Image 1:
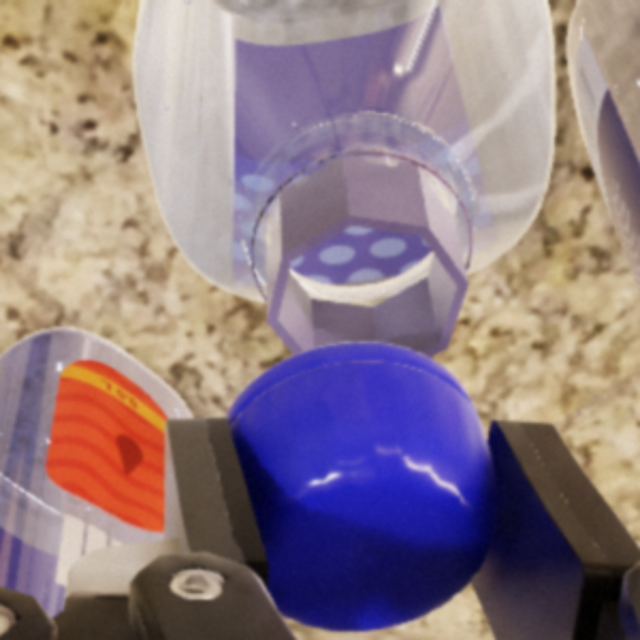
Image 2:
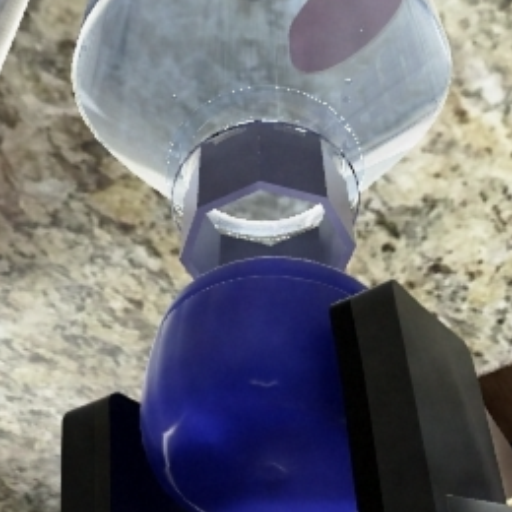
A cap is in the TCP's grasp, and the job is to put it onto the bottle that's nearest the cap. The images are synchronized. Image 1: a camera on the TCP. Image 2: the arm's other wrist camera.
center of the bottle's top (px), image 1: (366, 303)
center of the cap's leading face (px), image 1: (344, 436)
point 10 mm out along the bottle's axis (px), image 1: (371, 347)
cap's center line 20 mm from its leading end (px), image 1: (367, 557)
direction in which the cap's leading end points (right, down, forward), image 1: [-0.04, -0.71, 0.70]
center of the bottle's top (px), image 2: (267, 253)
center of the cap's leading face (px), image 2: (281, 345)
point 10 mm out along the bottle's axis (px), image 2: (268, 298)
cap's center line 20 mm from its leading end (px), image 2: (268, 471)
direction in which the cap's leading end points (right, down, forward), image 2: [0.10, -0.63, 0.77]
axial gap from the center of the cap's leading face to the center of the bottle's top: 24 mm
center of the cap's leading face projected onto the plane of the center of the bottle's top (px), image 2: (276, 228)
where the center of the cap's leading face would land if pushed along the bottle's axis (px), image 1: (335, 322)

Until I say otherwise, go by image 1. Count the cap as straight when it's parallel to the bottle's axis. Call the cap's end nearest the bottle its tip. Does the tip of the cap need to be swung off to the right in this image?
Yes.

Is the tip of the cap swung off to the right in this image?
No.

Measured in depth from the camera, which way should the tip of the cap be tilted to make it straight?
Away from the camera

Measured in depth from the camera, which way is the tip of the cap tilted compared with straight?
Toward the camera

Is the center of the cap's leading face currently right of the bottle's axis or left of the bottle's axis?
left

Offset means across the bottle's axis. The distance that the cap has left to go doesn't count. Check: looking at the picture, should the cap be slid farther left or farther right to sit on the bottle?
Farther right

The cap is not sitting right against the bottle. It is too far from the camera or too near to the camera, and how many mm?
Too far from the camera, by 2 mm.

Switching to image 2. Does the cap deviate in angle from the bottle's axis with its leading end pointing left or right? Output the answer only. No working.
right

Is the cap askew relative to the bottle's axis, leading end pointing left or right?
right

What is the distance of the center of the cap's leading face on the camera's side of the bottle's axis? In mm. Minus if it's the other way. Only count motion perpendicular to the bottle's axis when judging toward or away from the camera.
+5
